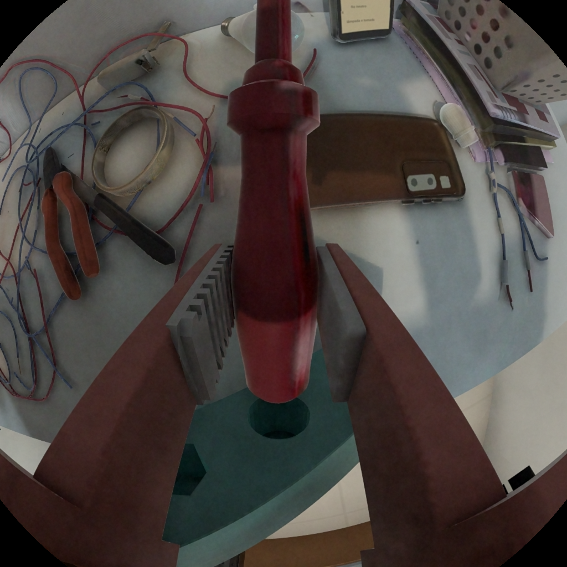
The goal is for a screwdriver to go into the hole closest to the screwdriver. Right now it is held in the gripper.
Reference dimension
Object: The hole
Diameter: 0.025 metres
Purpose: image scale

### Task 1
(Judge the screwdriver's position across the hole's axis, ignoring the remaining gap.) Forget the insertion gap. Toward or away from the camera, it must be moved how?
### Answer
Toward the camera

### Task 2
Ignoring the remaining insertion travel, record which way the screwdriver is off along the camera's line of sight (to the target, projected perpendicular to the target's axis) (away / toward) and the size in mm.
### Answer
Away, 1.8 mm

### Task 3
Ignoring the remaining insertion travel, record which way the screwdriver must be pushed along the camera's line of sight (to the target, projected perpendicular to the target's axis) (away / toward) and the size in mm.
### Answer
Toward, 1.8 mm

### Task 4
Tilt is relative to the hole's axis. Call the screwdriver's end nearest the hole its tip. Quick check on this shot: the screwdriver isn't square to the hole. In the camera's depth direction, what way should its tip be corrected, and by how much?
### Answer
Toward the camera, 5°

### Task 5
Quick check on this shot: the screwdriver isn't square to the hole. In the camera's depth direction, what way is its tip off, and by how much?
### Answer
Away from the camera, 5°
